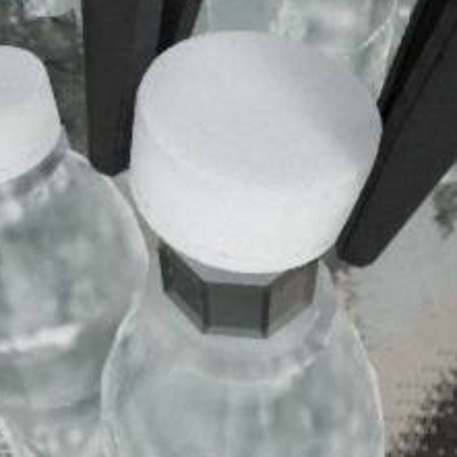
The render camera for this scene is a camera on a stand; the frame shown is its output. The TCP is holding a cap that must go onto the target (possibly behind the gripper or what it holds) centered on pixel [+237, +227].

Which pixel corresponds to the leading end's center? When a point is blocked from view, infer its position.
[237, 180]
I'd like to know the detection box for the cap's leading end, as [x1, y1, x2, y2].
[129, 106, 347, 275]
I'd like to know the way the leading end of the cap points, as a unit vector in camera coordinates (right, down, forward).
[-0.05, 0.68, 0.73]
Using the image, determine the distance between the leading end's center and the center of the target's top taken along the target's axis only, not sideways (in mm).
8.8 mm
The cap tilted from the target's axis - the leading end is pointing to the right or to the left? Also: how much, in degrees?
Left, 10 degrees
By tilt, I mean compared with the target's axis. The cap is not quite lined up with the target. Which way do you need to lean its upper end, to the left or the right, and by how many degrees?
To the left, 10°
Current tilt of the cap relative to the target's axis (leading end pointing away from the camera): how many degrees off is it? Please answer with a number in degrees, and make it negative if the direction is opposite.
4
